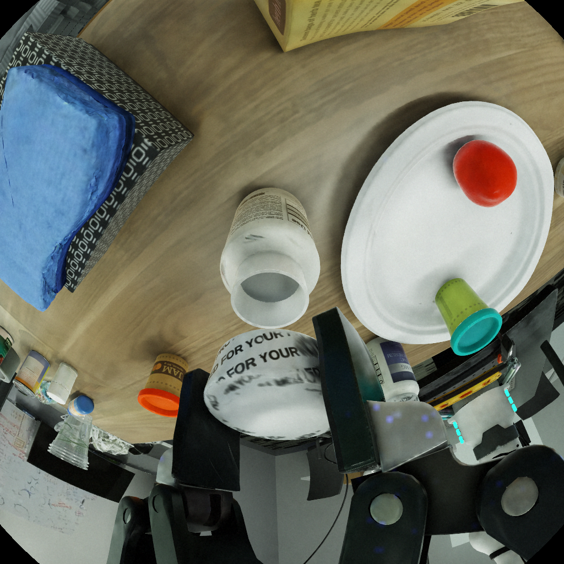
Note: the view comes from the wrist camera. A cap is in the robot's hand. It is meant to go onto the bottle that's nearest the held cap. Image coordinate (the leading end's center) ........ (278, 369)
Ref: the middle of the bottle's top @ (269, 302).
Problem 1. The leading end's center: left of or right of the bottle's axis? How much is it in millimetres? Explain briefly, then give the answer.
Leading end at (278, 369), bottle at (269, 302)
Gap along the axis ≈ 29.9 mm
Pushed straight on, it lands at (276, 305)
Its miss has a component of 6.7 px right
Scale that way ≈ 2.55 px/mm
Offset = 6.7 / 2.55 = 2.6 mm
Answer: right, 2.6 mm
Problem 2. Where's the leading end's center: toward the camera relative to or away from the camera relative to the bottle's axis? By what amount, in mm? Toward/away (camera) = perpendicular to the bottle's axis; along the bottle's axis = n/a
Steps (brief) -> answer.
Leading end at (278, 369), bottle at (269, 302)
Gap along the axis ≈ 29.9 mm
Pushed straight on, it lands at (276, 305)
Its miss has a component of 3.6 px away from the camera
Scale that way ≈ 1.9 px/mm
Offset = 3.6 / 1.9 = 1.9 mm
Answer: away, 1.9 mm
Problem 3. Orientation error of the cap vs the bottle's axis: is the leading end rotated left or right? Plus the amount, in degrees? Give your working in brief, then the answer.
Leading end at (278, 369)
10 mm back along its center line: (276, 395)
If it were straight, that would be at (279, 397)
The difference has a component of 3.2 px left
At about 3.49 px/mm, that's 3.2 / 3.49 = 0.9 mm
Its tail end leans asin(0.9 / 10) = 5° that way, so its leading end points right
Answer: right, 5°
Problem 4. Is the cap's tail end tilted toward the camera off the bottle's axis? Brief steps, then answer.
If it were straight, the cap would be seen about 56° from end-on
It's seen about 51° from end-on
Its tail end leans 56 - 51 = 5° toward the camera, so its leading end points away from the camera
Answer: yes
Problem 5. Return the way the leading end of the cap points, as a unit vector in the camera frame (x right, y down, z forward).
[0.06, -0.52, 0.85]
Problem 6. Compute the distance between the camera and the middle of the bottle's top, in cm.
10.0 cm
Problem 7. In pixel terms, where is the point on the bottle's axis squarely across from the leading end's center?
(269, 366)
